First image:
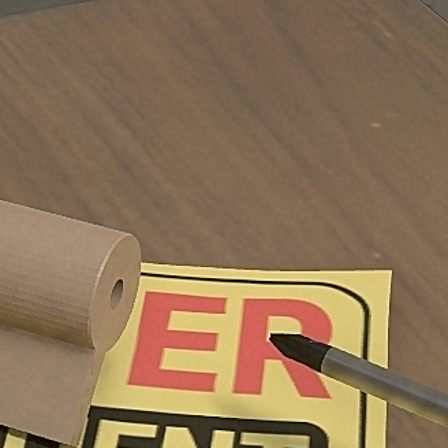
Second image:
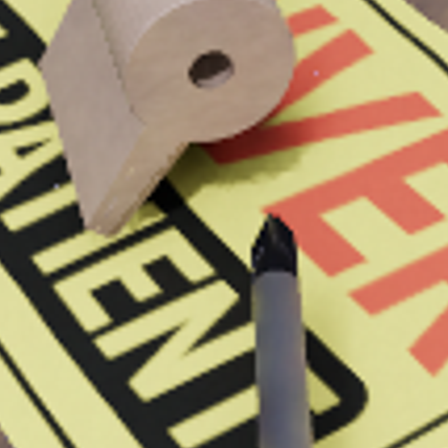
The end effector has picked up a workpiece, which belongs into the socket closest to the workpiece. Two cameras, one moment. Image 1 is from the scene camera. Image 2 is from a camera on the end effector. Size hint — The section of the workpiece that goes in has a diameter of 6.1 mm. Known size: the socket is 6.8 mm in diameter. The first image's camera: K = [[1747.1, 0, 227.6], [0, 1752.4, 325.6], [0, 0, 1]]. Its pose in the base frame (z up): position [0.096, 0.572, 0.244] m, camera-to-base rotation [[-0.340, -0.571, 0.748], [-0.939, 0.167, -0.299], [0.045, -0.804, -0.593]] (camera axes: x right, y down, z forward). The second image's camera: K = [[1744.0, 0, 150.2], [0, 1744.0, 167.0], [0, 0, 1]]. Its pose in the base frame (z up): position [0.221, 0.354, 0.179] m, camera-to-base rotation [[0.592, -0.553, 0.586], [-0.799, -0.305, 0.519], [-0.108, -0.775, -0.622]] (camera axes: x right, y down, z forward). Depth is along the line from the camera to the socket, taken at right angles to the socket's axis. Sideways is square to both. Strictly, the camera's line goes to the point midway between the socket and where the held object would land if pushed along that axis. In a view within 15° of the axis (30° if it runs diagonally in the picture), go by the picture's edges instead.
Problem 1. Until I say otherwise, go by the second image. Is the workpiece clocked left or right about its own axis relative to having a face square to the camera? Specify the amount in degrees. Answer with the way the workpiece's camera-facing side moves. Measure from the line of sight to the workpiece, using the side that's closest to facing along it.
Can't tell exactly from this view: somewhere between 10° right and 40° right. I'd look again from closer, or from another side.

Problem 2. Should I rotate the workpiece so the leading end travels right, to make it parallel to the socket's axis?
No

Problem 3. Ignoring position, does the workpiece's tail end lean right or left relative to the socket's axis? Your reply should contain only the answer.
Left
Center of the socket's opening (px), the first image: (116, 294)
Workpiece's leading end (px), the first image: (270, 336)
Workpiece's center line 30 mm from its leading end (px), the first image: (397, 390)
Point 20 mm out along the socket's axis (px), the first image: (204, 318)
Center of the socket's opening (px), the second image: (211, 70)
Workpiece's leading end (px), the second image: (272, 217)
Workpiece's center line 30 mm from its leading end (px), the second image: (281, 379)
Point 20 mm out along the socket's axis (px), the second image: (245, 151)
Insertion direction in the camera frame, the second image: [-0.21, -0.59, 0.78]
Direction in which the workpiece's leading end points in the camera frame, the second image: [0.02, -0.61, 0.79]
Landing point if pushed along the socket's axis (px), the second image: (209, 70)
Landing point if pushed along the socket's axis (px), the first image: (116, 294)
